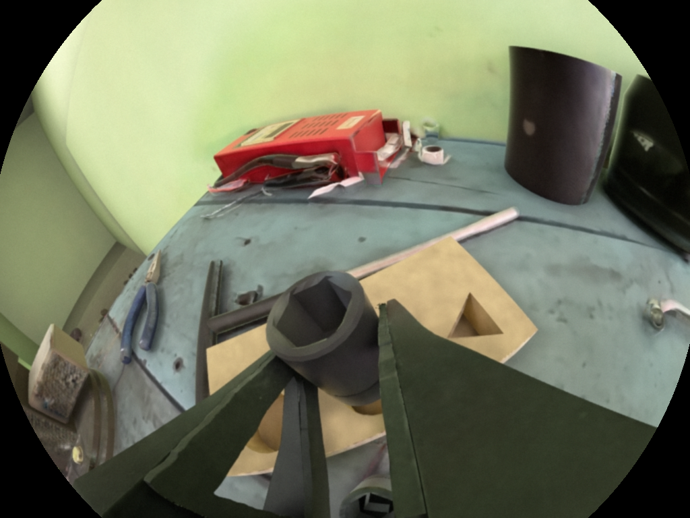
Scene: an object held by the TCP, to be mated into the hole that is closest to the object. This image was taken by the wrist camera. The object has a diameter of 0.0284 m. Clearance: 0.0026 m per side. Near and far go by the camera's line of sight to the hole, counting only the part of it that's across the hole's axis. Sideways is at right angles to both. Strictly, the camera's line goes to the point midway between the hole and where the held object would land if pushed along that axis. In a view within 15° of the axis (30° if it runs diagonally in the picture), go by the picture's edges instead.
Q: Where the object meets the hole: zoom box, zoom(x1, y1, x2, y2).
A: zoom(250, 260, 460, 470)
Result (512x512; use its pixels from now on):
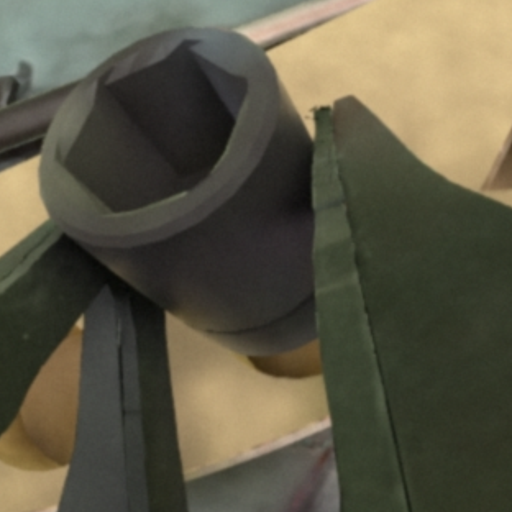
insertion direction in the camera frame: [0.23, 0.65, 0.72]
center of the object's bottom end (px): (271, 268)
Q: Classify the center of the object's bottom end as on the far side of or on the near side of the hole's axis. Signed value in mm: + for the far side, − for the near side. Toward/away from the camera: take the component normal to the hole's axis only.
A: -1.3
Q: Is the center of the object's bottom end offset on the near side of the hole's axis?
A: yes
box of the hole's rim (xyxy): [206, 206, 389, 379]
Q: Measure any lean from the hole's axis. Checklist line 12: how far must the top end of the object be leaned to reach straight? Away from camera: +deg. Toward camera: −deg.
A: -12°
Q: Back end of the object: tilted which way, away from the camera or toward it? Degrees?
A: Away from the camera, 12°
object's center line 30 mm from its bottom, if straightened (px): (222, 191)
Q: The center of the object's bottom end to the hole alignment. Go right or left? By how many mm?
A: right, 1.6 mm
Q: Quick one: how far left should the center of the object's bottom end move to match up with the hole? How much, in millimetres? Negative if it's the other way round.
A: -1.6
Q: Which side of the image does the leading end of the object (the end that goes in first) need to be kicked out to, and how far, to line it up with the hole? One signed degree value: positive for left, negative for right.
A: 5°
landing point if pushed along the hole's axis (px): (292, 299)
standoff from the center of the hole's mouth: 22.2 mm
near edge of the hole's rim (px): (344, 364)
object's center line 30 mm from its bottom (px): (180, 162)
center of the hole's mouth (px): (296, 289)
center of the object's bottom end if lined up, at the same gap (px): (276, 256)
